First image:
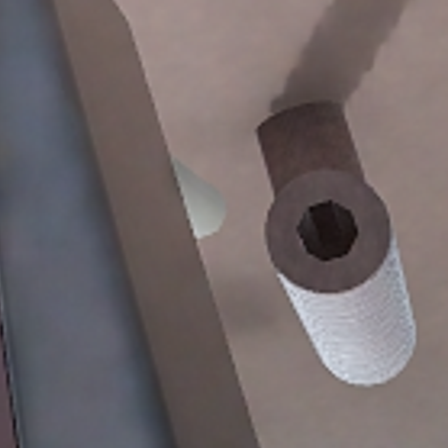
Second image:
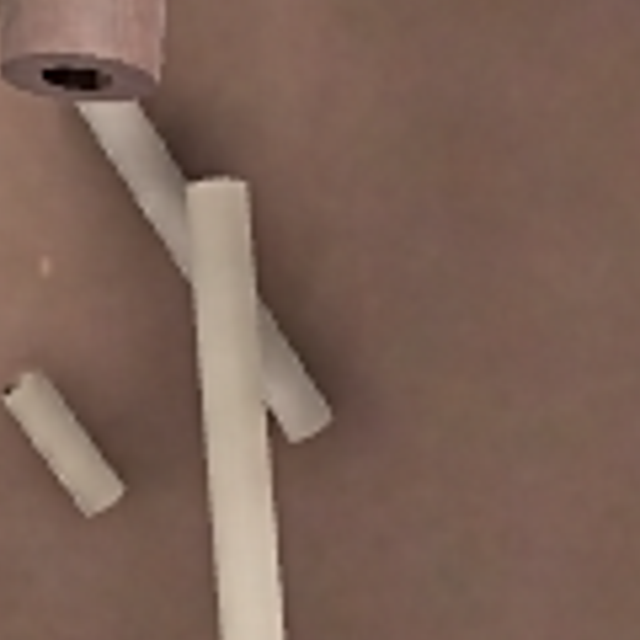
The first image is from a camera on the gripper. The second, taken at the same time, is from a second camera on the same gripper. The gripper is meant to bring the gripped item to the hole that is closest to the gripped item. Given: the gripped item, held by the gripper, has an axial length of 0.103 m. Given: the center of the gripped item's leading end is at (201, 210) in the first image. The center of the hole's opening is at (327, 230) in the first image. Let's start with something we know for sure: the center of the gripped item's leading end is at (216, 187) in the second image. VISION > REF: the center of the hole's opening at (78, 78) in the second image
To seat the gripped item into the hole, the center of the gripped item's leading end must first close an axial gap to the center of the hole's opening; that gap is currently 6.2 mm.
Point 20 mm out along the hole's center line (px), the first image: (308, 176)
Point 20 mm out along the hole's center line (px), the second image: (61, 362)
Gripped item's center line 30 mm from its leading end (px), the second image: (250, 608)
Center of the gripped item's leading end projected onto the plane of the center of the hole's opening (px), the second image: (220, 102)
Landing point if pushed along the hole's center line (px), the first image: (210, 226)
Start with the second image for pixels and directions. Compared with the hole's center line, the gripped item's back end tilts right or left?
Right
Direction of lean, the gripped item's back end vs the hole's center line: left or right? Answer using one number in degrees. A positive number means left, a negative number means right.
-7
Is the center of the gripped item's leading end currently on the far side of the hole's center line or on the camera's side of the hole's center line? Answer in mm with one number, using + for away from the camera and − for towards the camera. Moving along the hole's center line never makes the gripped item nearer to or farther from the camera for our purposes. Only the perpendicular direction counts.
2.7
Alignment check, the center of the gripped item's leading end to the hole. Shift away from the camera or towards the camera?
Towards
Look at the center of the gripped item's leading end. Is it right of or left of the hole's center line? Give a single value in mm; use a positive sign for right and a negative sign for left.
9.9
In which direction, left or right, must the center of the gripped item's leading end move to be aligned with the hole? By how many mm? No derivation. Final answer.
Left, 9.9 mm
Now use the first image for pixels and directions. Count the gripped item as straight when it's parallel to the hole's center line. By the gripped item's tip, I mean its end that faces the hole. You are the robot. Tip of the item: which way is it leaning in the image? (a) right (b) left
a
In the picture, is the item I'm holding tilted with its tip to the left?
No
